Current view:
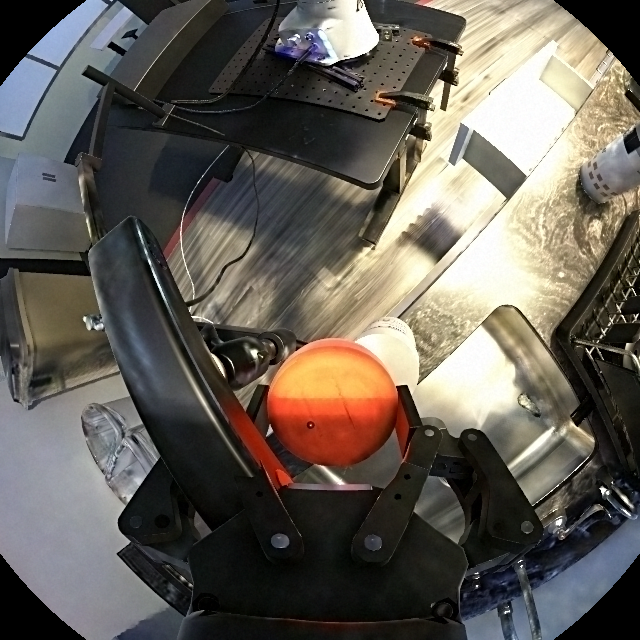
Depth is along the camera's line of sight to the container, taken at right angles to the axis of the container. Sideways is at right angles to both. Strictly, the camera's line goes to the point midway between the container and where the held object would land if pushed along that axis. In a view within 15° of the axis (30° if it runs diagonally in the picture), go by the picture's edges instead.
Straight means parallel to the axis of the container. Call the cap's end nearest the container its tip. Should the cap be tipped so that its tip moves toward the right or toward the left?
Its tip should move toward the right.
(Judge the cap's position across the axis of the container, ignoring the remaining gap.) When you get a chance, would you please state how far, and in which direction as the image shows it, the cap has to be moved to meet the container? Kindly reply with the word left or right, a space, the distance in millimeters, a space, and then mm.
right 23.3 mm
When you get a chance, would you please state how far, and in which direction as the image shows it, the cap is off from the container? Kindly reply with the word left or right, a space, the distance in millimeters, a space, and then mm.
left 23.3 mm
